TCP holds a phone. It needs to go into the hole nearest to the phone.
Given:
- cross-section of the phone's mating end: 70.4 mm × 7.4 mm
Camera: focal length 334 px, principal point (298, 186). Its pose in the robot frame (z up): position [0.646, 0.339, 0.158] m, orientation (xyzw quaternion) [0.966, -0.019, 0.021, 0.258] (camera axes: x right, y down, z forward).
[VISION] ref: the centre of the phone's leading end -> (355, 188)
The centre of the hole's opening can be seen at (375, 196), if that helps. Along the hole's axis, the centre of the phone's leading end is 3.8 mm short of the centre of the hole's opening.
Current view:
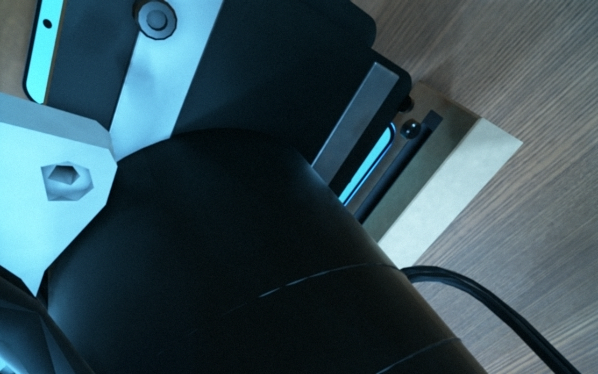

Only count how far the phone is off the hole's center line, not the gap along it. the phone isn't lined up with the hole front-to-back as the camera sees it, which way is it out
back, away from the camera
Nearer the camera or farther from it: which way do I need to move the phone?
Nearer the camera.
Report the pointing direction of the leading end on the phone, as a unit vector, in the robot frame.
[0.85, -0.53, 0.07]
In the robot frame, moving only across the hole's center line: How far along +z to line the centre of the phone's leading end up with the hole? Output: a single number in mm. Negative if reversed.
13
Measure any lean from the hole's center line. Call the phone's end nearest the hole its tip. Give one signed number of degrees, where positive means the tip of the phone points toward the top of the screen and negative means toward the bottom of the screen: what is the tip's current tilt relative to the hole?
-3
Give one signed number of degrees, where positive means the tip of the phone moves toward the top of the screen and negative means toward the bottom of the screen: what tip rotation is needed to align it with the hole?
3
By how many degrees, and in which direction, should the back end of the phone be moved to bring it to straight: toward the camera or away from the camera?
3°, toward the camera
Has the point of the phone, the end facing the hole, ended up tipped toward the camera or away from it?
Toward the camera
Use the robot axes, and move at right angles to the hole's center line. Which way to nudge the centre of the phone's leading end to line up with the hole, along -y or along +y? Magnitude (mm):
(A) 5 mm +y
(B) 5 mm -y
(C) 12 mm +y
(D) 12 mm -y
A
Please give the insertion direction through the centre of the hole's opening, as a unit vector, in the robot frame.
[0.87, -0.50, 0.00]
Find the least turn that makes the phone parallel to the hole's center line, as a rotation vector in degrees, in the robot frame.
[2, 4, 2]
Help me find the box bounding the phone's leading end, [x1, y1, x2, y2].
[320, 131, 398, 238]
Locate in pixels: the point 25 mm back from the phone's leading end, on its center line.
(311, 163)
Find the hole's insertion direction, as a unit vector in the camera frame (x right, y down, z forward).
[0.88, 0.39, 0.27]
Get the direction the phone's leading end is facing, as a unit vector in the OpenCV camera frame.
[0.86, 0.45, 0.22]
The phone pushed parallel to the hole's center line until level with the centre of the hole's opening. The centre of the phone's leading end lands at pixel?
(362, 191)
